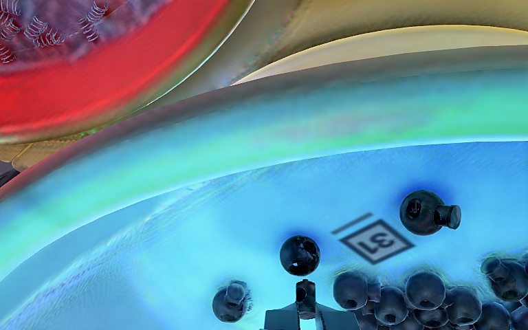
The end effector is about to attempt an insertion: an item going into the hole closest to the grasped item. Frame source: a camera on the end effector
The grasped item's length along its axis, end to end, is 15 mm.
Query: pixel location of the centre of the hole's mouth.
(299, 268)
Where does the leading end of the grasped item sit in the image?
(305, 280)
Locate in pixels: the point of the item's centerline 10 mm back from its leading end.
(305, 302)
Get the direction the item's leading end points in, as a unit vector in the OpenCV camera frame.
[0.03, -0.81, 0.58]
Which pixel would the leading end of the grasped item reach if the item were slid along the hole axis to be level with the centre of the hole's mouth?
(305, 264)
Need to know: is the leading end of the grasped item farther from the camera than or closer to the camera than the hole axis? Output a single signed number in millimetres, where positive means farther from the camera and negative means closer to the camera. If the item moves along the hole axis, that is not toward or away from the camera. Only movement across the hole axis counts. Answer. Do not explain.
-3
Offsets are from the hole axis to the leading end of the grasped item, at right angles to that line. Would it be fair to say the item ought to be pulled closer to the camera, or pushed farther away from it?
pushed
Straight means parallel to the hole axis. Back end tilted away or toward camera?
away
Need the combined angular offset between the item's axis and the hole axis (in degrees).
9
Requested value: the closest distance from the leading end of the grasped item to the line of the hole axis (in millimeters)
4
